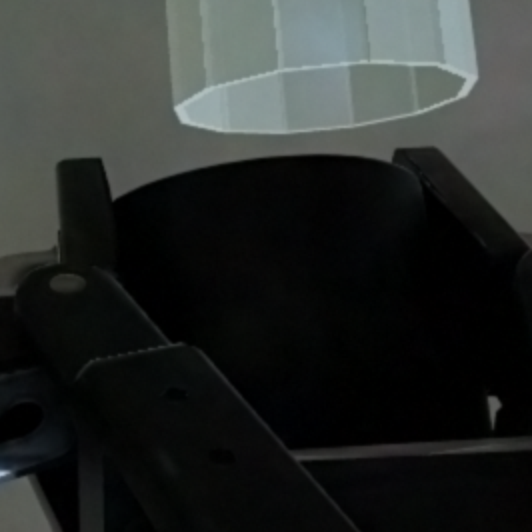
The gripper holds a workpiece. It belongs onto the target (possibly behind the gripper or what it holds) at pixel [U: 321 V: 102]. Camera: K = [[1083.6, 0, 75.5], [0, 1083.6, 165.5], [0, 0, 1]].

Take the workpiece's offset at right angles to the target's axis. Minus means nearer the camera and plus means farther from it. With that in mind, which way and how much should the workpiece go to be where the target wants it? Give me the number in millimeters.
-8 mm
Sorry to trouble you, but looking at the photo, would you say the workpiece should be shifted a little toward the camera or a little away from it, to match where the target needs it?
toward
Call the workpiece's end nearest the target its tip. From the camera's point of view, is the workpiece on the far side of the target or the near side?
The far side
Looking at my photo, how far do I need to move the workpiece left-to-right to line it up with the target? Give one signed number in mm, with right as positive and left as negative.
+11 mm
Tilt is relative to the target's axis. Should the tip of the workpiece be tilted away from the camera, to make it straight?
No
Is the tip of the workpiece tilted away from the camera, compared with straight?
Yes
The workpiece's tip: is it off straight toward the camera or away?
Away, by 8°.
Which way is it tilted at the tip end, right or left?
left
